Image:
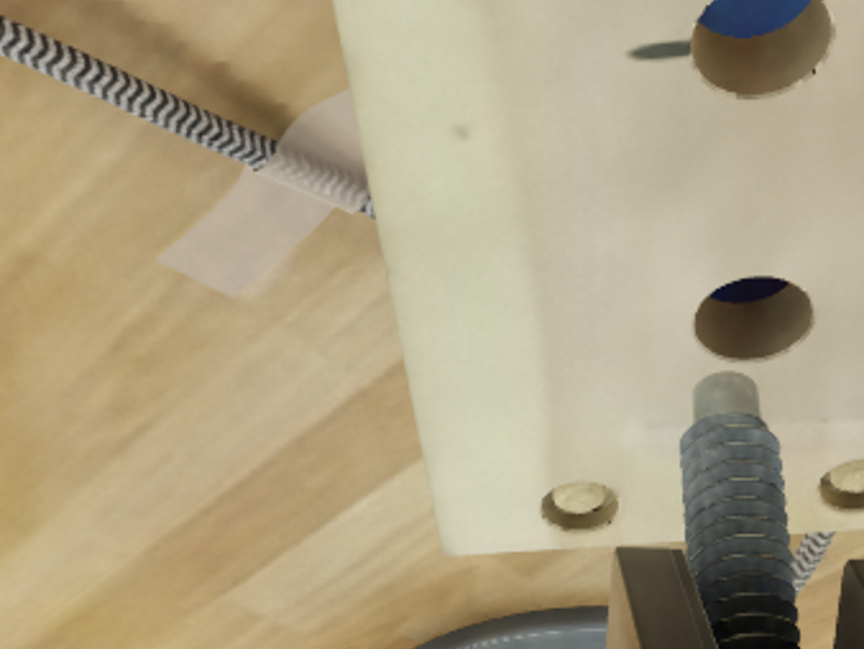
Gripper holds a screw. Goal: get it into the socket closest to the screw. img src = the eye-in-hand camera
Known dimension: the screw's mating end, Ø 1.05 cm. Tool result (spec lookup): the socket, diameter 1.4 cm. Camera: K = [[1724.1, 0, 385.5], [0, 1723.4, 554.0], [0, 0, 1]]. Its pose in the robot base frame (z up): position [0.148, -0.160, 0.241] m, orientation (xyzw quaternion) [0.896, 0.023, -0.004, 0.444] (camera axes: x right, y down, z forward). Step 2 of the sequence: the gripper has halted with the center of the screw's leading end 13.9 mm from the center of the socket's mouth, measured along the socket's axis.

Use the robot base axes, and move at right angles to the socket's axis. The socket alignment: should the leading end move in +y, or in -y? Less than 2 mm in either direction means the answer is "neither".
-y
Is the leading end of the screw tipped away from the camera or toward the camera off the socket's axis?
Toward
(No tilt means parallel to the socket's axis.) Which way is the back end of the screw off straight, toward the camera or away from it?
Away from the camera, by 3°.
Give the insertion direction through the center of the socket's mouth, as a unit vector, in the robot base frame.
[0.00, 0.00, -1.00]
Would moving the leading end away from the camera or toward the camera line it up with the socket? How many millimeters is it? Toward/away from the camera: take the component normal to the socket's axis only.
4 mm away
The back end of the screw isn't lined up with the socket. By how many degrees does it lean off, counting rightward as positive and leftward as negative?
-2°
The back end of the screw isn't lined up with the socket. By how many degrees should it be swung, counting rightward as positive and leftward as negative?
+2°
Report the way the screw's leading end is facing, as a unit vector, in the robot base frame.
[0.01, 0.06, -1.00]
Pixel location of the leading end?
(724, 389)
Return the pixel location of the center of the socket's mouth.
(753, 320)
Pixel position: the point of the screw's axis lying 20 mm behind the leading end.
(736, 534)
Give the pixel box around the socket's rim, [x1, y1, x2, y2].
[694, 278, 813, 360]
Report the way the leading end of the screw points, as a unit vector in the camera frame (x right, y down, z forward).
[0.04, -0.83, 0.56]
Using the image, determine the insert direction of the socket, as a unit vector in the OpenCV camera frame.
[0.03, -0.80, 0.61]
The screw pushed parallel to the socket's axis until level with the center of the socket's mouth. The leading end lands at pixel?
(713, 303)
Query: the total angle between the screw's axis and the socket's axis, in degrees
3
